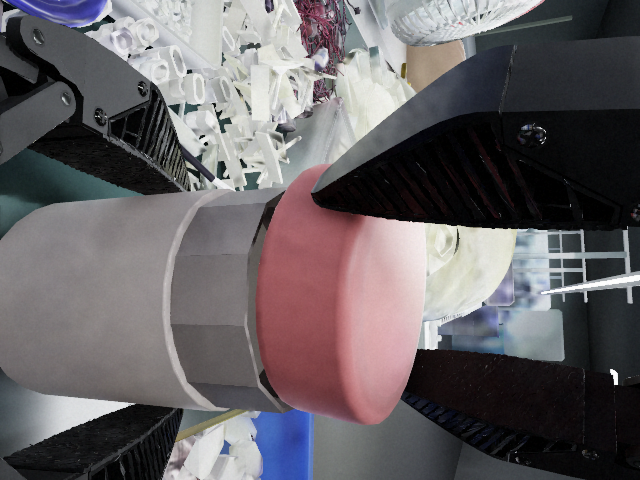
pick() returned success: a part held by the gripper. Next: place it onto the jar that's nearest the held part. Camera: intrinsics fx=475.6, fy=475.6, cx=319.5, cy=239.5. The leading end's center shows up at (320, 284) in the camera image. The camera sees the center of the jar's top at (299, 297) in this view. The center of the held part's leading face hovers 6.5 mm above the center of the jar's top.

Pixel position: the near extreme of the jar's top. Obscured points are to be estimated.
(244, 298)
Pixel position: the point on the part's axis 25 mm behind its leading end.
(393, 292)
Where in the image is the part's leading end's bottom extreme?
(309, 405)
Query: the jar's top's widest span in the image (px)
222 px
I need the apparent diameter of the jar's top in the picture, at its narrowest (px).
88 px
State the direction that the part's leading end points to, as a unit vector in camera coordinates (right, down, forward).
[-0.90, -0.05, 0.44]
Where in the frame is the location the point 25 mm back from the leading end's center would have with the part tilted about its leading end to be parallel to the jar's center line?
(395, 284)
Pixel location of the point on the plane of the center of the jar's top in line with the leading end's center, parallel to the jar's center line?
(302, 284)
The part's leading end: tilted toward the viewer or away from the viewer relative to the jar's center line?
away
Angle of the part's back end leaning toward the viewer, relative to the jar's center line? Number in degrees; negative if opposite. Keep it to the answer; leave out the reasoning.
5
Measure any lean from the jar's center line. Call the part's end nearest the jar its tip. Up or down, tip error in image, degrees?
Up 5°
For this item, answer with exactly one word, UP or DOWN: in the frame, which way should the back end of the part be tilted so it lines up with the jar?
UP
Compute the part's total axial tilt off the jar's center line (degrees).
7°
